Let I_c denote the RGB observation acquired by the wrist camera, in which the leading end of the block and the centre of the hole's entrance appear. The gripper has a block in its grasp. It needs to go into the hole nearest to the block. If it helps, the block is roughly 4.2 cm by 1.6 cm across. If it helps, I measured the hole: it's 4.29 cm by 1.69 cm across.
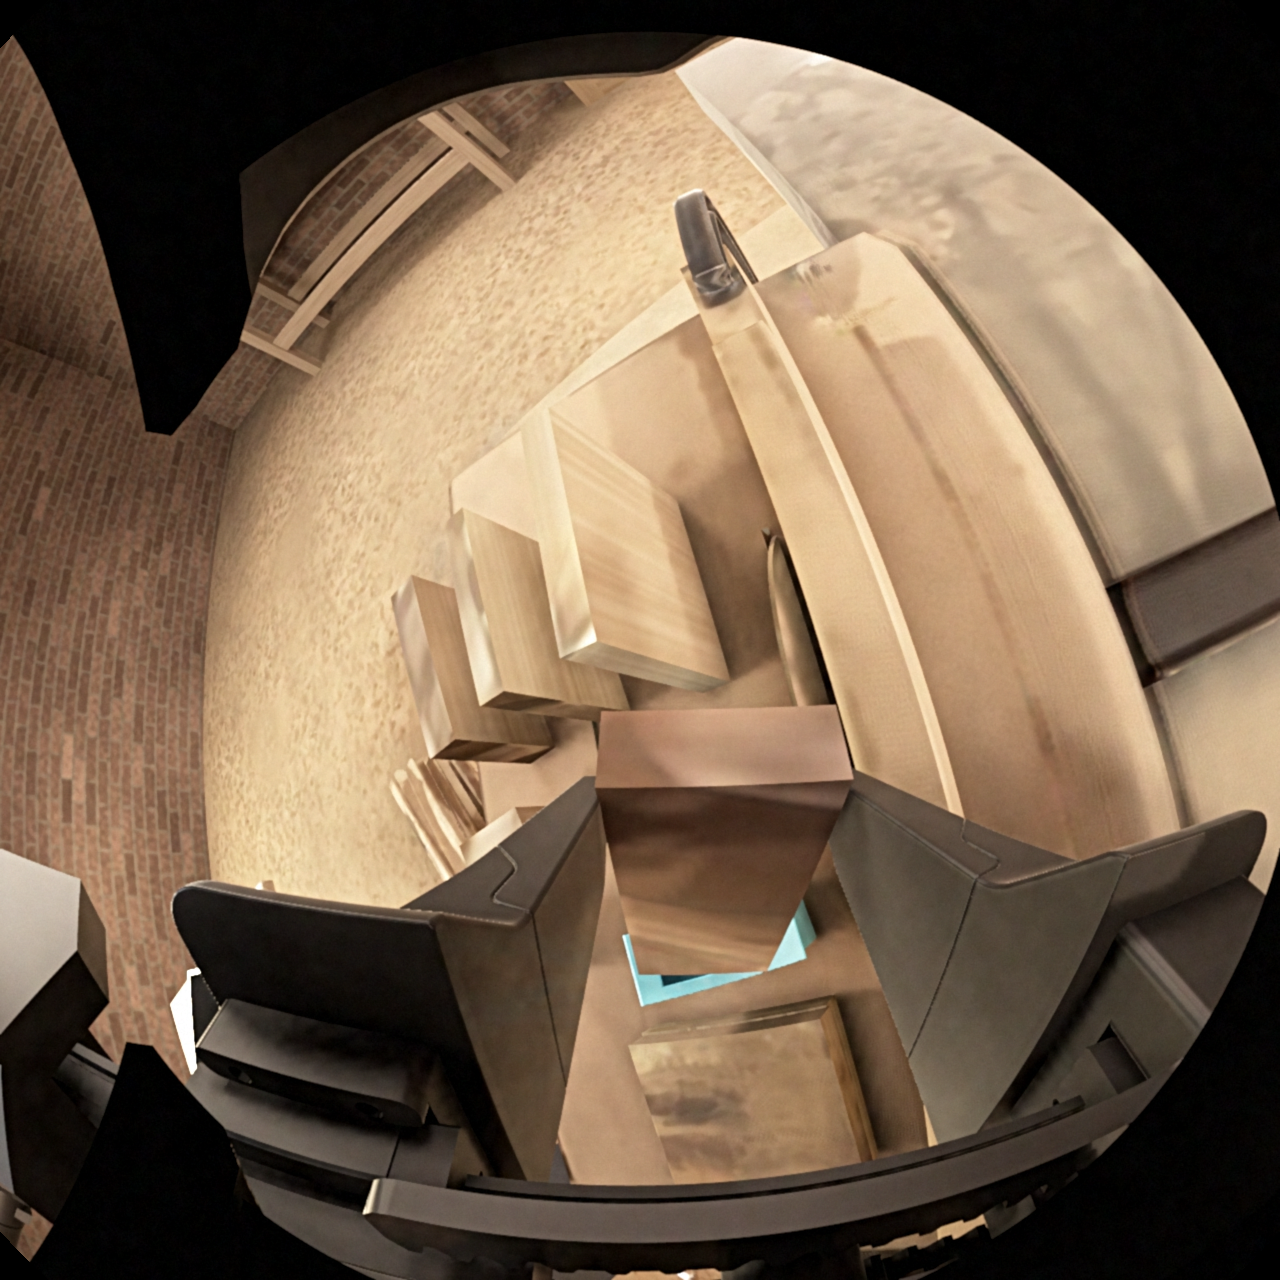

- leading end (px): (702, 952)
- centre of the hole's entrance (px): (710, 953)
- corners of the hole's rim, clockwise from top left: (650, 947), (757, 917), (769, 957), (662, 988)
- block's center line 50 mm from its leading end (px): (708, 898)
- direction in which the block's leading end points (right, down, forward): [0.06, 0.72, 0.69]
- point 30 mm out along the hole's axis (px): (712, 954)

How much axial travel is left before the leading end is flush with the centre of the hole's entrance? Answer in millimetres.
Can't tell exactly from nearly end-on: roughly 28 to 53 mm. A look from the side would settle it.
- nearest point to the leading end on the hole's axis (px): (713, 954)
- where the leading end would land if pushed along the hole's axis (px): (701, 951)
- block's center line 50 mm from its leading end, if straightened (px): (705, 952)

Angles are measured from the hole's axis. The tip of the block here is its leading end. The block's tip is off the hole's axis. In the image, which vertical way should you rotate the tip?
Up

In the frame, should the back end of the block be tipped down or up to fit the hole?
down

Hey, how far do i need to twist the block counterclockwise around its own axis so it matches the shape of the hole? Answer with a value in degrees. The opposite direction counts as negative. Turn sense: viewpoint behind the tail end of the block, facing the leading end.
15

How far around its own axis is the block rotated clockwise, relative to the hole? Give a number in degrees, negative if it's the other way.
15

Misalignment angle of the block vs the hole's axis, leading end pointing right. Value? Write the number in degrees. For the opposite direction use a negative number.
-1

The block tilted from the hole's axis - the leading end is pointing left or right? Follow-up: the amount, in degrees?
left, 1°

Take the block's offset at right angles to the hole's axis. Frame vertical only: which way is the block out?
Toward the top

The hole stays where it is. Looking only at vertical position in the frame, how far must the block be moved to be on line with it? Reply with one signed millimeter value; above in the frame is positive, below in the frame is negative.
-0.9 mm

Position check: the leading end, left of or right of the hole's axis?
left

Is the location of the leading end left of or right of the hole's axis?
left

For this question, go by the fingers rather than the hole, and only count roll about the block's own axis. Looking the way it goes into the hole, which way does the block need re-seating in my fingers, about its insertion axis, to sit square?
Counterclockwise
